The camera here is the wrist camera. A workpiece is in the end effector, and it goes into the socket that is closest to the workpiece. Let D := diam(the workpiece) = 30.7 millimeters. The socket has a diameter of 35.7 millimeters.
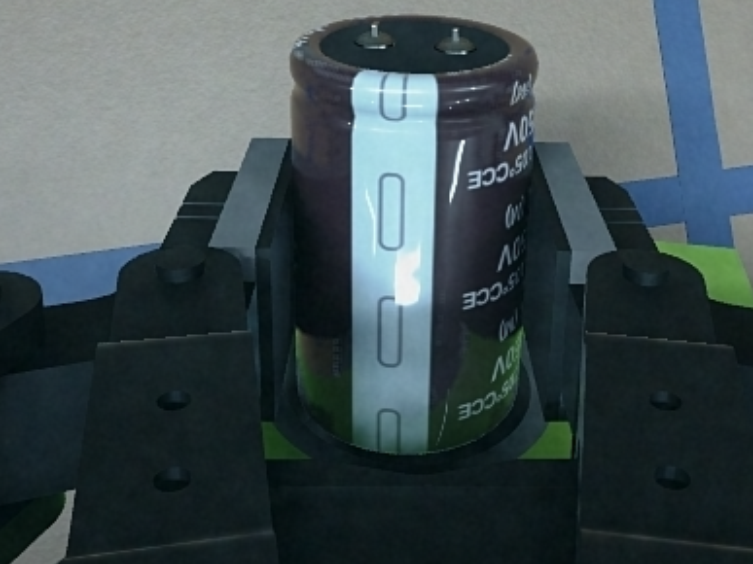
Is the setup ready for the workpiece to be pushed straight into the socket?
Not yet. Swing the workpiece's tail end 3° to the right and 4° nearer to the camera, pivoting on its leading end. Shift the workpiece 0.47 cm further from the camera. Then guide it straight in.
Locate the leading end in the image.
(407, 389)
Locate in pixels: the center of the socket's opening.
(408, 377)
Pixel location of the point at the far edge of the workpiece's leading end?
(413, 331)
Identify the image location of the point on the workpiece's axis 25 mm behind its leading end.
(411, 229)
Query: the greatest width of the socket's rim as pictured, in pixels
246
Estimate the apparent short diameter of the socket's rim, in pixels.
157
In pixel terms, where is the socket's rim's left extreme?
(285, 367)
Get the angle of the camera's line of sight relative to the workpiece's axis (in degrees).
55
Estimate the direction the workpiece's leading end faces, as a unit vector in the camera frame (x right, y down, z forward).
[-0.04, 0.93, 0.37]
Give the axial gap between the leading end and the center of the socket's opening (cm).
0.17
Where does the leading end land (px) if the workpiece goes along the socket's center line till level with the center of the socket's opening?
(407, 398)
